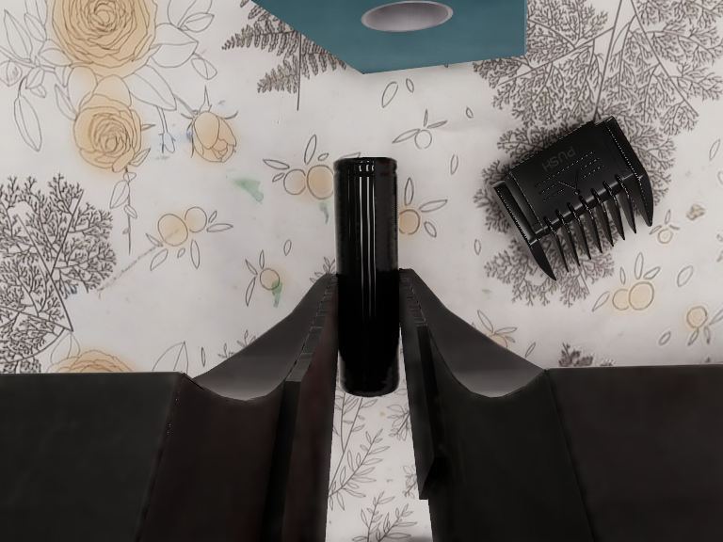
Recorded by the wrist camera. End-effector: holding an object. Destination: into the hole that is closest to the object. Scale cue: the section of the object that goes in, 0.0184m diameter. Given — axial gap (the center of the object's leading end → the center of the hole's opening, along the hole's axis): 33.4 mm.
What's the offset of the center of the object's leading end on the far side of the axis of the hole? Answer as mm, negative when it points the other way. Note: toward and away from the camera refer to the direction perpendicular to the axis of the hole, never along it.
9
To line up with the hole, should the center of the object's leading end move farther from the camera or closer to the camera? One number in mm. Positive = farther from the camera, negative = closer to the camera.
-9
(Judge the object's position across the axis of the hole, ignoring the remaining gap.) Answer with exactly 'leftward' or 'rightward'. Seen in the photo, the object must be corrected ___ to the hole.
rightward
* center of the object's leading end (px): (365, 158)
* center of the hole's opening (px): (406, 17)
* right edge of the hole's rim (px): (448, 14)
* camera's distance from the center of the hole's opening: 14.1 cm
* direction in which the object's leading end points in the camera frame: [-0.02, -0.99, -0.16]
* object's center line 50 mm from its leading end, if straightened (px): (372, 332)
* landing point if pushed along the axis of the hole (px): (359, 31)
